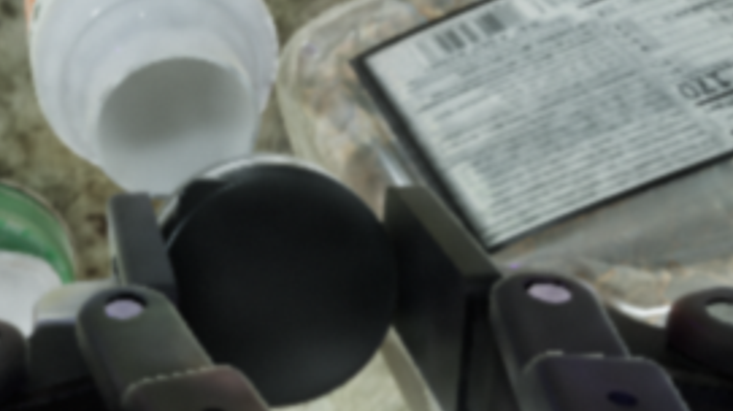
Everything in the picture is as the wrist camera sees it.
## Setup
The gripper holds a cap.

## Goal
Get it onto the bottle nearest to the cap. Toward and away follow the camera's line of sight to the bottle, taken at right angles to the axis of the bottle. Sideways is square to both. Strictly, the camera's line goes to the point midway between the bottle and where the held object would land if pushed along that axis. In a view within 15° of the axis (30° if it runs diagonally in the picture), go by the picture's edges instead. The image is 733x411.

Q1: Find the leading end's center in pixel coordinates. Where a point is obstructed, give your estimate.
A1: (258, 267)
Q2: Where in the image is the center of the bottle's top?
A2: (175, 128)
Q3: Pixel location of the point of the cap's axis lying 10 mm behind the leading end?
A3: (269, 284)
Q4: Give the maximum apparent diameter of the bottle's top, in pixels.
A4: 173 px
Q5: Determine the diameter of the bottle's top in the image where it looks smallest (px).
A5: 144 px
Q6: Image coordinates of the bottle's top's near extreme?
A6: (149, 56)
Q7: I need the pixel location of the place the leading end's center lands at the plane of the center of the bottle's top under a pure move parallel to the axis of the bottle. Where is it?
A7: (228, 188)
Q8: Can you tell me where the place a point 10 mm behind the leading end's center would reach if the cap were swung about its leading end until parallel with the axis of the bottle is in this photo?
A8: (273, 306)
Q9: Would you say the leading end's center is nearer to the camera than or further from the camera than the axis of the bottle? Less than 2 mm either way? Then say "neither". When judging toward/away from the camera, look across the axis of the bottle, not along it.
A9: Further
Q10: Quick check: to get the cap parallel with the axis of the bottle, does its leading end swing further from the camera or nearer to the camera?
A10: Nearer
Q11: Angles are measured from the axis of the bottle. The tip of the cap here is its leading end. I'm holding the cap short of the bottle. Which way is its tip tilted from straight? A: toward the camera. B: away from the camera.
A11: B
